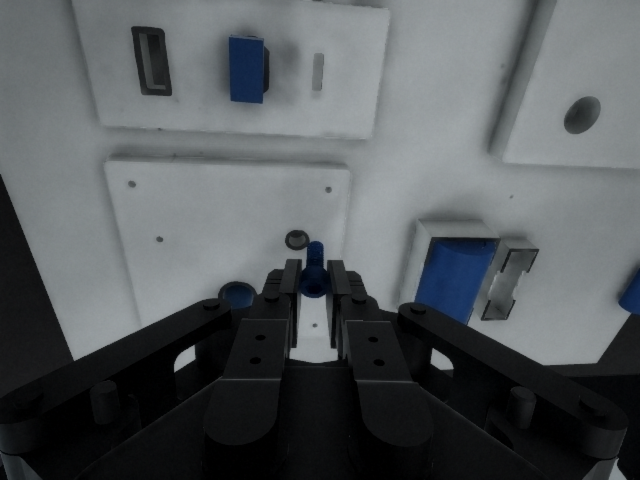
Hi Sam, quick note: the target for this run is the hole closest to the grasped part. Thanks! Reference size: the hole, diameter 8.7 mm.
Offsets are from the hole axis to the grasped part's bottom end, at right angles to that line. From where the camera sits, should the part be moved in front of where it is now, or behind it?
behind
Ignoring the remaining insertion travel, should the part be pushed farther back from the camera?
Yes.
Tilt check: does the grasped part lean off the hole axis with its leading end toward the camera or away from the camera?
toward
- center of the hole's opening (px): (297, 240)
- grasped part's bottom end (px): (315, 246)
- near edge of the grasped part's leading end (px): (314, 240)
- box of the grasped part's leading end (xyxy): [307, 240, 323, 252]
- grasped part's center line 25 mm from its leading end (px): (313, 282)
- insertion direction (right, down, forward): [-0.11, -0.52, 0.85]
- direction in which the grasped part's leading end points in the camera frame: [0.02, -0.62, 0.78]
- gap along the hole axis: 11.3 mm
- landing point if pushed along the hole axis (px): (313, 235)
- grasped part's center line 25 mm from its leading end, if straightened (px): (321, 277)
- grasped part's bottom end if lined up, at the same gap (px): (298, 252)
